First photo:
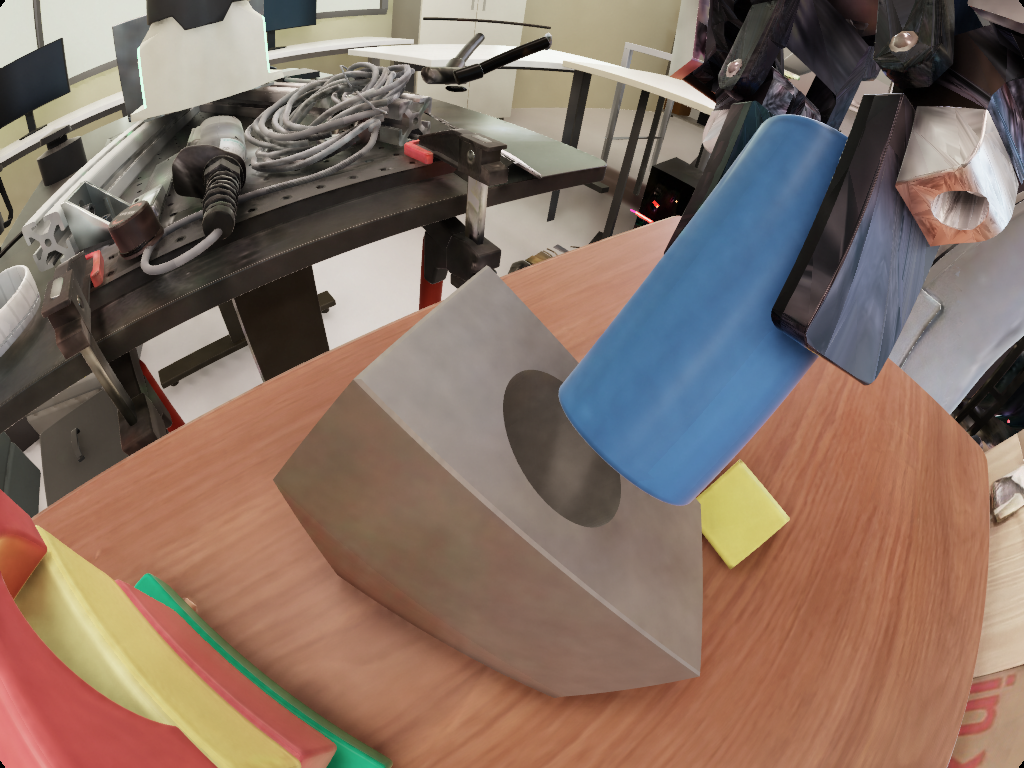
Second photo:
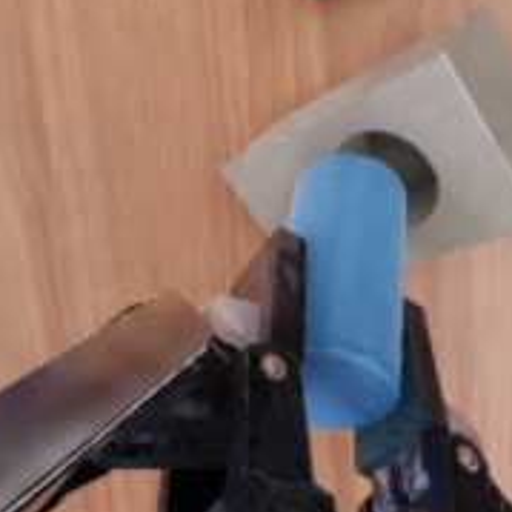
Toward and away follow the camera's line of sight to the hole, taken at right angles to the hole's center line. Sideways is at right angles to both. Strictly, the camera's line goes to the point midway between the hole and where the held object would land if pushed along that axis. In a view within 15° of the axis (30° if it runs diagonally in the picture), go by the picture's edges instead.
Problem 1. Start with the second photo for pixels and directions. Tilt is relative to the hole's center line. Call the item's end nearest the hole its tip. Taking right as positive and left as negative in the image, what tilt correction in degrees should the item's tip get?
20°

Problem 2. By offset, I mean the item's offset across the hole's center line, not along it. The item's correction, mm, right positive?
4.7 mm
